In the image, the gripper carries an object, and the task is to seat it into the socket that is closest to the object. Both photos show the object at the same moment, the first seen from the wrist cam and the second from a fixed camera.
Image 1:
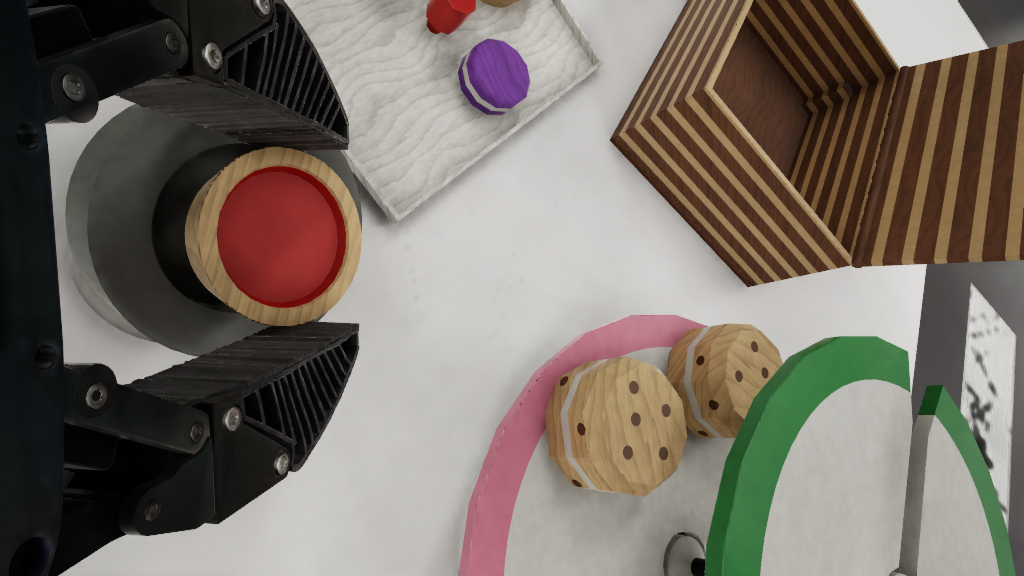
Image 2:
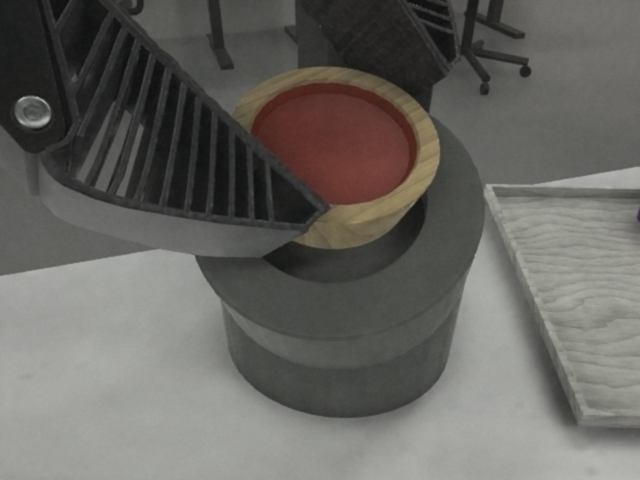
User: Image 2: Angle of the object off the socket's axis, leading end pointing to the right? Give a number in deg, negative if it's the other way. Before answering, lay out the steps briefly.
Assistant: Leading end at (328, 180)
10 mm back along its center line: (332, 155)
If it were straight, that would be at (325, 157)
The difference has a component of 6.9 px to the right
At about 3.93 px/mm, that's 6.9 / 3.93 = 1.8 mm
Its back end leans asin(1.8 / 10) = 10° that way, so its leading end points to the left
Answer: -10
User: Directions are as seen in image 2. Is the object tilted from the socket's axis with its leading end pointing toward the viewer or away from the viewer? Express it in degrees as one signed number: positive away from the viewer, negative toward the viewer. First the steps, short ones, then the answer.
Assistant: If it were straight, the object would be seen about 36° from end-on
It's seen about 40° from end-on
Its back end leans 40 - 36 = 4° away from the viewer, so its leading end points toward the viewer
Answer: -4
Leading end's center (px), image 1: (258, 237)
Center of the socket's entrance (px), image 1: (245, 230)
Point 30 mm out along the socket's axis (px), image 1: (288, 245)
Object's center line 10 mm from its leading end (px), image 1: (275, 237)
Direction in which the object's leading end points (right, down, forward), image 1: [-0.77, -0.05, 0.64]
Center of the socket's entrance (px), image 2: (332, 197)
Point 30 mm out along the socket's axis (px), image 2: (323, 127)
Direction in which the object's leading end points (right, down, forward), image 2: [-0.07, 0.55, 0.84]
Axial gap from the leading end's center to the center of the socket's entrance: 9.6 mm
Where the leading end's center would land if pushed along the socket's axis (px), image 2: (331, 199)
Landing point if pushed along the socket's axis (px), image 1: (245, 233)
